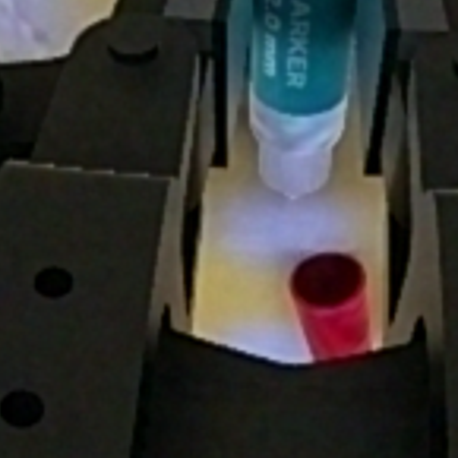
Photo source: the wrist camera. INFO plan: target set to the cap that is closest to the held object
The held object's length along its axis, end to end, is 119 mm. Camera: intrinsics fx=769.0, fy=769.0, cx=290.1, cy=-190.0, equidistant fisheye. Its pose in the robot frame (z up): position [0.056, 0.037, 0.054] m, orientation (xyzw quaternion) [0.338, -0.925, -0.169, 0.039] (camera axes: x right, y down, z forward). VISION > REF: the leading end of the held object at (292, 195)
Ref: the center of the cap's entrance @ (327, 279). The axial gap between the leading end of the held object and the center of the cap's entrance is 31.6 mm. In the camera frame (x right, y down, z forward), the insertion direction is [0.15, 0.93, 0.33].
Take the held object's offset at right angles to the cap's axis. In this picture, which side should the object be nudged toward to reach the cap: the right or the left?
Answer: It should be nudged toward the right.

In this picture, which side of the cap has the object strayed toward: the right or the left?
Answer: It has strayed toward the left.

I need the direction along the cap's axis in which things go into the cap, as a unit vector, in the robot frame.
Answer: [-0.75, 0.66, 0.00]

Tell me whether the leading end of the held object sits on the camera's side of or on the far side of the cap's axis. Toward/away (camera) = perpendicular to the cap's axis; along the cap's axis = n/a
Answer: Camera's side

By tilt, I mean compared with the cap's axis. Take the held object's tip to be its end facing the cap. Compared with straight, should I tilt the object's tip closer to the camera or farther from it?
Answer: Closer to the camera.

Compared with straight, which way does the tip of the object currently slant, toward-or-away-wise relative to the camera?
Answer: Away from the camera

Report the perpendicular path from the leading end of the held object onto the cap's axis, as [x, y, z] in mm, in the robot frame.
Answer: [-1.6, -1.8, -2.7]

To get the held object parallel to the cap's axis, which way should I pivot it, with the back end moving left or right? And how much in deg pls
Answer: Left, 10°

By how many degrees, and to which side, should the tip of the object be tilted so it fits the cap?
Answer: 10° to the right
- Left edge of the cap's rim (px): (294, 286)
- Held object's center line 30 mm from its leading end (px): (299, 72)
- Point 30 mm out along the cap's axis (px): (307, 189)
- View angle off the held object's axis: 41°
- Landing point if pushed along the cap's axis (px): (315, 290)
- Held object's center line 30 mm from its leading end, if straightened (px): (264, 72)
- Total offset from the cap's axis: 3.6 mm
